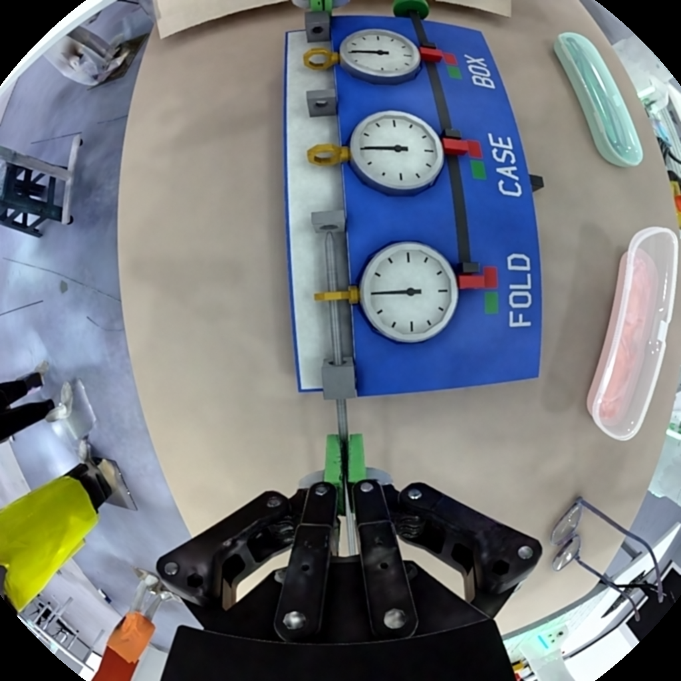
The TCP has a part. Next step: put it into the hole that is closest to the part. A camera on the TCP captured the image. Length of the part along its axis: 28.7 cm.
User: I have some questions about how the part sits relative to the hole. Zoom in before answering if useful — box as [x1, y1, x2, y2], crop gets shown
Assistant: [290, 200, 390, 300]
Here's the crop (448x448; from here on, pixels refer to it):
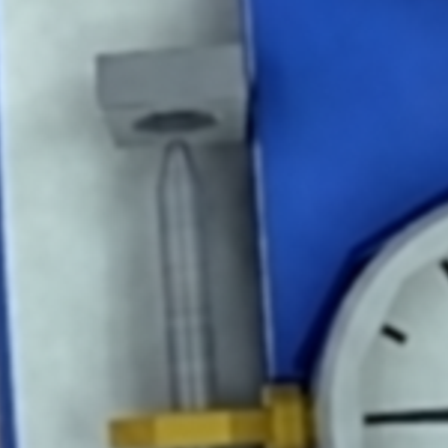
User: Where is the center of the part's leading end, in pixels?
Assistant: (176, 141)
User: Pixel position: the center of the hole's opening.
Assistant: (175, 120)
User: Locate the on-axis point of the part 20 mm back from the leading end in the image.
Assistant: (189, 330)
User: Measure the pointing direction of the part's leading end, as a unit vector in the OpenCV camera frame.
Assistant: [-0.07, -0.99, -0.16]
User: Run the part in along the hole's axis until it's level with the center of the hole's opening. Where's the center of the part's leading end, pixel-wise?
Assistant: (175, 115)
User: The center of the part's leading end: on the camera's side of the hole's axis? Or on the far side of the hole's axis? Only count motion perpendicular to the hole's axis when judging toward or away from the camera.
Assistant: Camera's side
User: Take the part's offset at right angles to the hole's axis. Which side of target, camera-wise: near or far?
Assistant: Near.
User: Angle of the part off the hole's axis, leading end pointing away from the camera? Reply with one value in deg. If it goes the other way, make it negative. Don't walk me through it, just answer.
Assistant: 1
